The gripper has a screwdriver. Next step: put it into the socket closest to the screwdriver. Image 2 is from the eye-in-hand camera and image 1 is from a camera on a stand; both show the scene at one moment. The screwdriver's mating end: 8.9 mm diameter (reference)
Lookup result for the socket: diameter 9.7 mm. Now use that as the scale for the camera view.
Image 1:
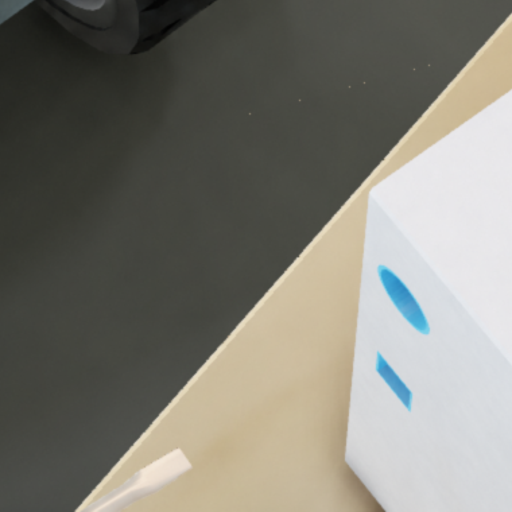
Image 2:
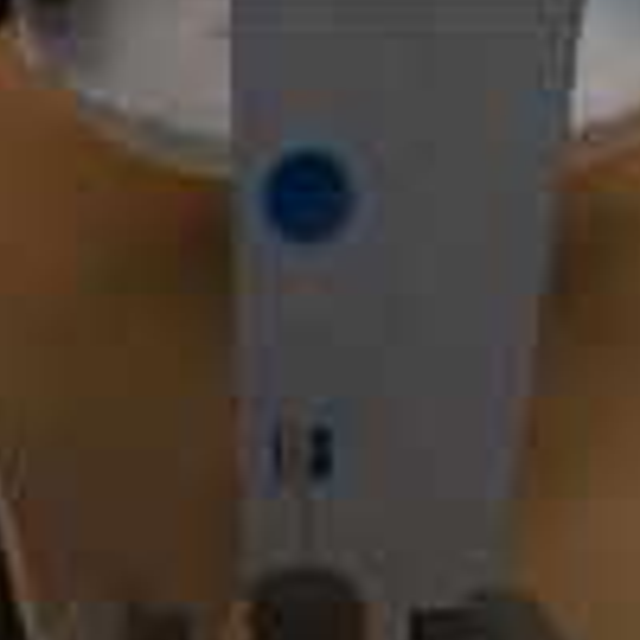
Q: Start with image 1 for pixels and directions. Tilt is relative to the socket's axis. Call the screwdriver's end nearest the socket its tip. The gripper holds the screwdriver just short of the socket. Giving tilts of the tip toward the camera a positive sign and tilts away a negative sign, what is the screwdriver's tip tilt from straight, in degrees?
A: -6.6°

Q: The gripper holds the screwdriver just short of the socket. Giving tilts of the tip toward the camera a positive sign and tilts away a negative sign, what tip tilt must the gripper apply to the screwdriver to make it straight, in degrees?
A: +6.6°

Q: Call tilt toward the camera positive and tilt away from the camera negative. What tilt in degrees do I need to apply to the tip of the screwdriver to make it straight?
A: +6.6°

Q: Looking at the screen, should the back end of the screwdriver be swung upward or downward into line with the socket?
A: downward

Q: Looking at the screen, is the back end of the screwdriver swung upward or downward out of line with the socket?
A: upward

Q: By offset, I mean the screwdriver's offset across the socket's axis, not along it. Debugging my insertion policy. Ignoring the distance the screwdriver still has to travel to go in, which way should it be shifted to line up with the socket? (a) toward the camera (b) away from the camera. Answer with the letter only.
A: a
